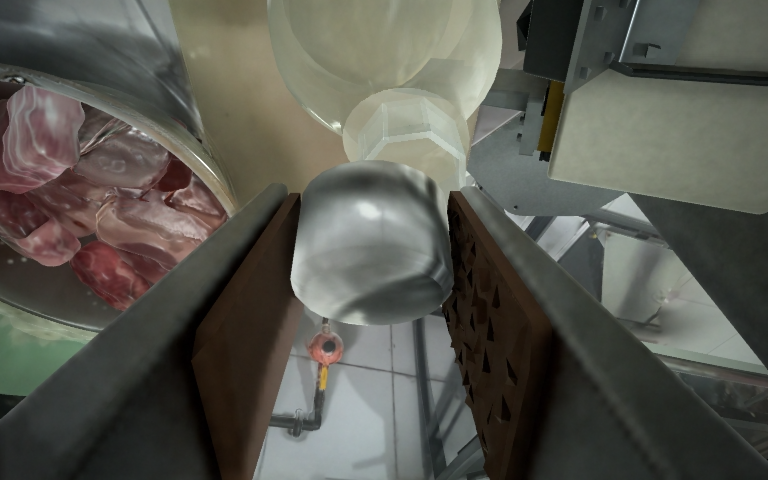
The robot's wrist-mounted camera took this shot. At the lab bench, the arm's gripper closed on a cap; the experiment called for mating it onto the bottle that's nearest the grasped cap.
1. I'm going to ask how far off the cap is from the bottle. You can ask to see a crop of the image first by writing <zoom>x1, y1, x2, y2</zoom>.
<zoom>250, 90, 540, 380</zoom>
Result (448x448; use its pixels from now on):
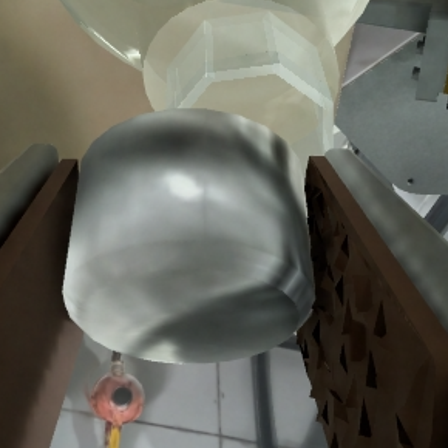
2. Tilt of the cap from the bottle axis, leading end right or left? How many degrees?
2 degrees right
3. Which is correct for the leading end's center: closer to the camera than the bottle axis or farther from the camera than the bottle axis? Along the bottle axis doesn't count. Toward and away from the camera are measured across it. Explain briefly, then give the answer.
Leading end at (191, 186), bottle at (251, 143)
Gap along the axis ≈ 6.4 mm
Pushed straight on, it lands at (191, 159)
Its miss has a component of 11.7 px farther from the camera
Scale that way ≈ 5.89 px/mm
Offset = 11.7 / 5.89 = 2.0 mm
=> farther
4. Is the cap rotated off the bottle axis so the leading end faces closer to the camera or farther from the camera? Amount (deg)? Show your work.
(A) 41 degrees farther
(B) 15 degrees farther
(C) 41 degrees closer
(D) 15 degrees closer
If it were straight, the cap would be seen about 38° from end-on
It's seen about 53° from end-on
Its tail end leans 53 - 38 = 15° farther from the camera, so its leading end points closer to the camera
=> D
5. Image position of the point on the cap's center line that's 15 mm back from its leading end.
(189, 285)
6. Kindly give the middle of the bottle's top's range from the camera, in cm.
9.0 cm
